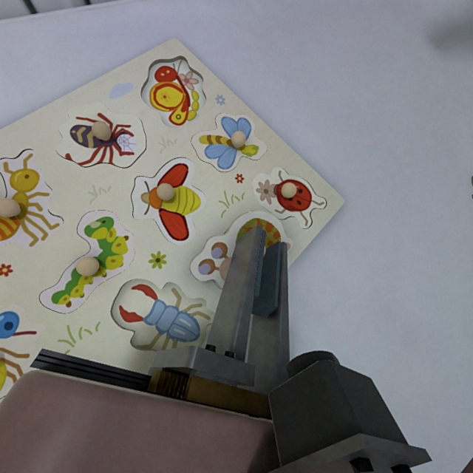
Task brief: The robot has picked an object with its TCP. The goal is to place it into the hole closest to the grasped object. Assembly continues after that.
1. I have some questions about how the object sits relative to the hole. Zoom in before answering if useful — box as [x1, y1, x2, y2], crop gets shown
[160, 150, 360, 350]
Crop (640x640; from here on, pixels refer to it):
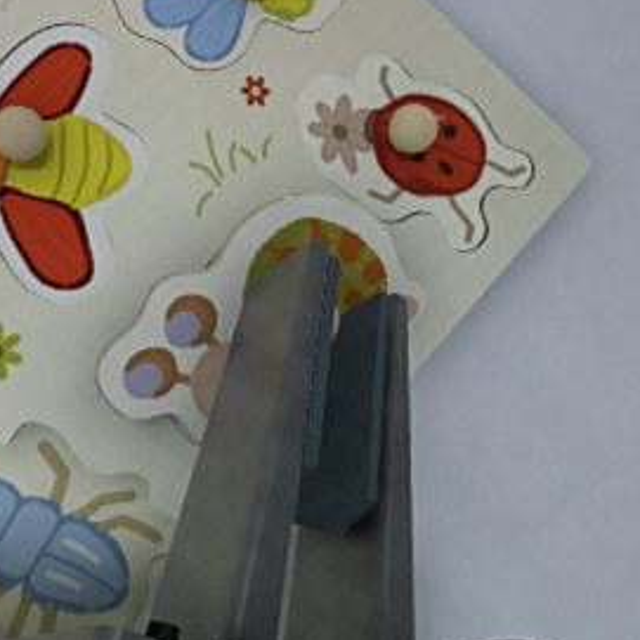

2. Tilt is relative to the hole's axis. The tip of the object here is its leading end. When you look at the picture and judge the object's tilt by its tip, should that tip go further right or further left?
The tip should go further right.

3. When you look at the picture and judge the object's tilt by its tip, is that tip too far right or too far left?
The tip is too far left.

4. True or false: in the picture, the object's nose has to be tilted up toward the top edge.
False

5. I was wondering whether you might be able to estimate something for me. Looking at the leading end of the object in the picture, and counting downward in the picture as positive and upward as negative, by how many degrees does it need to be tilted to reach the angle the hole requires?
+21°

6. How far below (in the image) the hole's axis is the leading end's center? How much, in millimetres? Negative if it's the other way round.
-1.3
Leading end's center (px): (268, 330)
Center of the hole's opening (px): (253, 345)
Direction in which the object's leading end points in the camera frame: [-0.34, -0.15, 0.93]
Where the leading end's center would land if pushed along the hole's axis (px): (253, 340)
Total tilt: 23 degrees
